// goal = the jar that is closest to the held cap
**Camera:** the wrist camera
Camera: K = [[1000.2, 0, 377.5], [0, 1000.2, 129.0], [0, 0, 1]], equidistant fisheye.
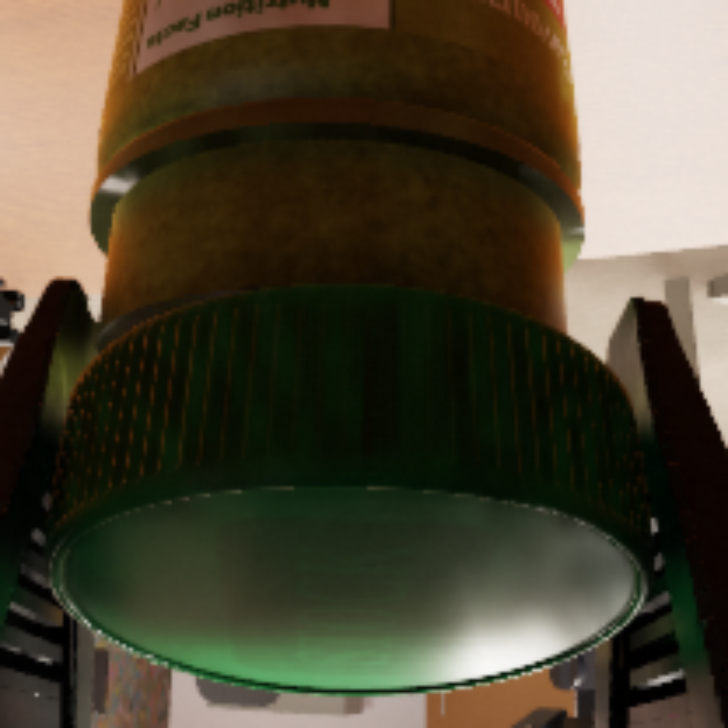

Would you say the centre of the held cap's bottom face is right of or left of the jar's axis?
Right
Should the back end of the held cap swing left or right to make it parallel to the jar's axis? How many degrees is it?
0°
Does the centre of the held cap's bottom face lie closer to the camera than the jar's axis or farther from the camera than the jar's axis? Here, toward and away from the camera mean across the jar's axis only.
Closer
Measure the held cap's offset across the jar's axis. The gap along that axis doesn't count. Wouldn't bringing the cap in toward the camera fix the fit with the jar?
No
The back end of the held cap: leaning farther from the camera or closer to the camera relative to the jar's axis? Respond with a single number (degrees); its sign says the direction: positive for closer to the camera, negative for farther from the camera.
18
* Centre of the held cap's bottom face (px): [350, 460]
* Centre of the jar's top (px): [333, 374]
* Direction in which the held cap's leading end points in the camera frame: [0.00, -0.67, 0.75]
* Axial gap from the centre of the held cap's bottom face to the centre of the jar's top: 12.0 mm
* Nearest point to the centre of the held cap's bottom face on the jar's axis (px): [330, 467]
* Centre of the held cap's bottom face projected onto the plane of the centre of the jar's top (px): [353, 364]
